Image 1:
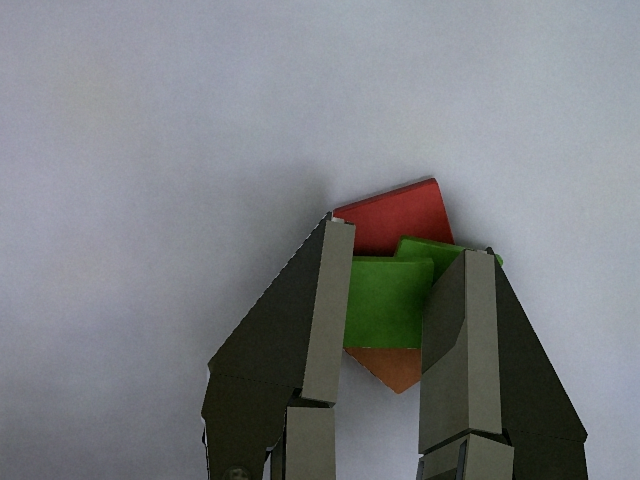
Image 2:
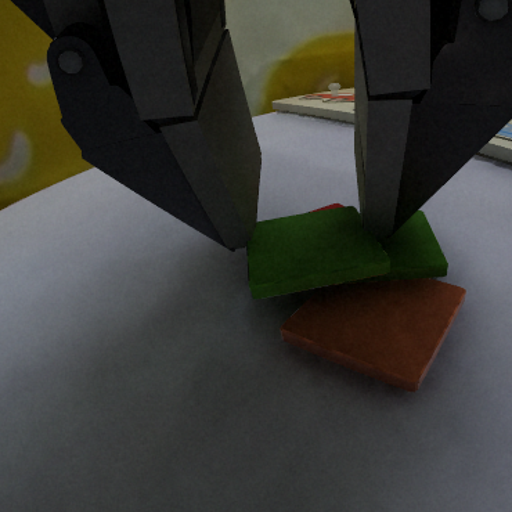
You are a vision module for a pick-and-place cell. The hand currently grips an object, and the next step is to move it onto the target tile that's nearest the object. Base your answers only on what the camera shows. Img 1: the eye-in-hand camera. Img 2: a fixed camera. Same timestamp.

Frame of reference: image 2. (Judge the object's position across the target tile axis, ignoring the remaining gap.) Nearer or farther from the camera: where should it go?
farther
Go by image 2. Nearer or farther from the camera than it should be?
nearer
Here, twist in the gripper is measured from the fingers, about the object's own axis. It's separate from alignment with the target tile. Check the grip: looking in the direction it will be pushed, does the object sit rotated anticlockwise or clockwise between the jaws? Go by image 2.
It sits rotated anticlockwise between the jaws.
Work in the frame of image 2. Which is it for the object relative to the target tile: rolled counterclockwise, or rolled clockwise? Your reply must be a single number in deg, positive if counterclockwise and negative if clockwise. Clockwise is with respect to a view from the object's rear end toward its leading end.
12.4
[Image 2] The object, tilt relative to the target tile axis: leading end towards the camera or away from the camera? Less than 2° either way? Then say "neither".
neither
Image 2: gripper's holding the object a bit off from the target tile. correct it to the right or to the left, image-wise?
to the right
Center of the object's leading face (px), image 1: (376, 300)
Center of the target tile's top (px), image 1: (436, 293)
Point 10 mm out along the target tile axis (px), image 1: (444, 317)
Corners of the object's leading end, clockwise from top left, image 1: (325, 254), (433, 257), (422, 342), (324, 339)
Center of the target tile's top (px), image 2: (377, 236)
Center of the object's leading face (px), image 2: (310, 251)
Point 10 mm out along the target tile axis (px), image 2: (376, 194)
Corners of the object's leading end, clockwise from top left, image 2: (248, 235), (354, 216), (391, 273), (252, 301)
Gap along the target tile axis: 0.3 mm
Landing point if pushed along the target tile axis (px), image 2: (311, 253)
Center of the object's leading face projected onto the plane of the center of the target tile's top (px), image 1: (375, 299)
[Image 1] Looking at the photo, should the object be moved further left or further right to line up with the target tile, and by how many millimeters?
Further right, 15.0 mm
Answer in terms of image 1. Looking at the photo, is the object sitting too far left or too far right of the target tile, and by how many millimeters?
Too far left, 15.0 mm
